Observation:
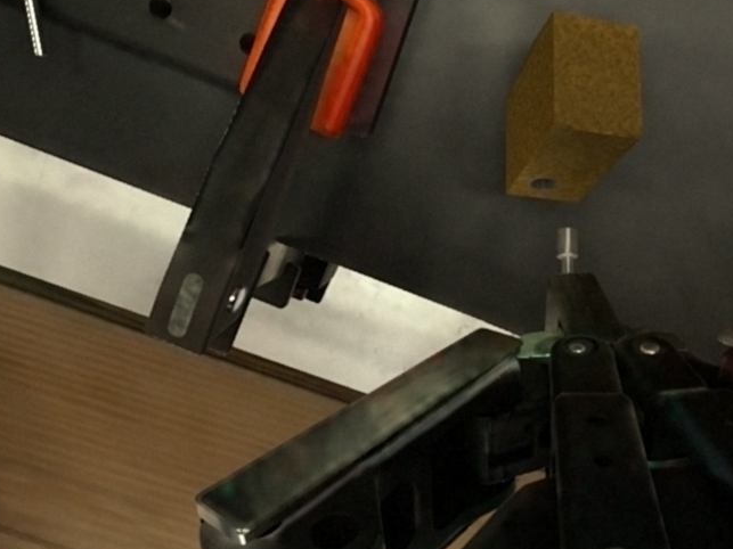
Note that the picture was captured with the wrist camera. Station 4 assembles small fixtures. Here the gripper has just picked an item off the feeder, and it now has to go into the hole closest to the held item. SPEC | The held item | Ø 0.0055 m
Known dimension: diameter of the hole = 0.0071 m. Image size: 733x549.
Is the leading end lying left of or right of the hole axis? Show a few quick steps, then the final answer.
Leading end at (566, 230), hole at (543, 183)
Gap along the axis ≈ 12.5 mm
Pushed straight in, it lands at (566, 186)
Its miss has a component of 22.7 px right
Scale that way ≈ 3.73 px/mm
Offset = 22.7 / 3.73 = 6.1 mm
So: right

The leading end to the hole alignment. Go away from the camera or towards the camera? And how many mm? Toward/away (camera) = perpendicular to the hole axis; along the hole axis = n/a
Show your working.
Leading end at (566, 230), hole at (543, 183)
Gap along the axis ≈ 12.5 mm
Pushed straight in, it lands at (566, 186)
Its miss has a component of 3.5 px away from the camera
Scale that way ≈ 1.52 px/mm
Offset = 3.5 / 1.52 = 2.3 mm
So: towards, 2.3 mm

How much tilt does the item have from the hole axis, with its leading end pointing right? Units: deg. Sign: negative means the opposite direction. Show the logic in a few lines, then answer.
Leading end at (566, 230)
10 mm back along its center line: (567, 266)
If it were straight, that would be at (567, 266)
The difference has a component of 0.3 px right
At about 3.82 px/mm, that's 0.3 / 3.82 = 0.1 mm
Its rear end leans asin(0.1 / 10) = 1° that way, so its leading end points left
So: -1
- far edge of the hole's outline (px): (543, 189)
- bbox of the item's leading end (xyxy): [556, 226, 577, 234]
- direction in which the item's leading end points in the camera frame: [0.00, -0.97, 0.22]
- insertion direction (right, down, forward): [0.01, -0.97, 0.23]
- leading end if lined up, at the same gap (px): (543, 227)
